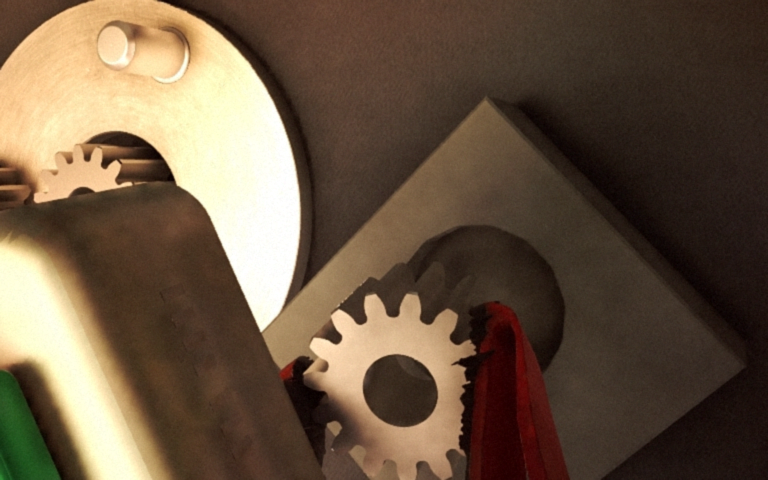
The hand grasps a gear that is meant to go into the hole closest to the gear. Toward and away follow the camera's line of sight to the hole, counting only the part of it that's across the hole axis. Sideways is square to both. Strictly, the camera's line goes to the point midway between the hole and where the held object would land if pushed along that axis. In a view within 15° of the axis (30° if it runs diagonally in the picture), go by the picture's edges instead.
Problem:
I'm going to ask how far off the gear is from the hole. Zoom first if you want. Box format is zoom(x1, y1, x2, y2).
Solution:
zoom(290, 50, 690, 450)
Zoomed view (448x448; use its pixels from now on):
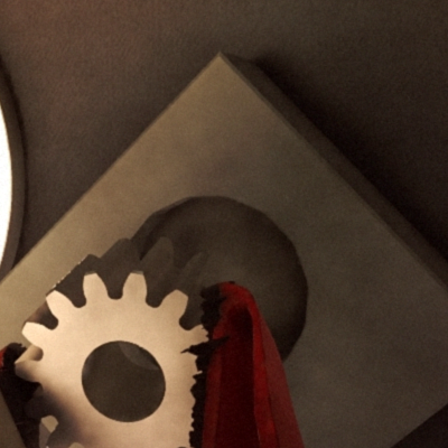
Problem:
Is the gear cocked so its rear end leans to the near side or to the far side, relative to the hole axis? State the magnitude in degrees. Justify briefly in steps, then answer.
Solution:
Leading end at (152,334)
20 mm back along its center line: (129,370)
If it were straight, that would be at (116,356)
The difference has a component of 3.8 px to the near side
At about 4.81 px/mm, that's 3.8 / 4.81 = 0.8 mm
Its rear end leans asin(0.8 / 20) = 2° that way, so its leading end points to the far side
=> 2° to the near side
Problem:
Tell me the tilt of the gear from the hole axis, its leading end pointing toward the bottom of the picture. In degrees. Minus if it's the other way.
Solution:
-10
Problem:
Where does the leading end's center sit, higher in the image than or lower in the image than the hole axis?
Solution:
lower
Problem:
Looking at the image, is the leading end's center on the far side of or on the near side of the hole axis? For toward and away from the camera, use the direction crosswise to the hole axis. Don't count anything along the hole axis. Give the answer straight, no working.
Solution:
far side
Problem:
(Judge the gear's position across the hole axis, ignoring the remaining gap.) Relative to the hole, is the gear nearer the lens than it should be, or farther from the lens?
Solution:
Farther
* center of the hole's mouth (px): (209,293)
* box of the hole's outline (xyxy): [117, 196, 307, 389]
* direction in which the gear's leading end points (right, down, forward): [0.26, -0.21, 0.94]
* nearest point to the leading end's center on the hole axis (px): (183,308)
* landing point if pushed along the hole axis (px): (180,317)
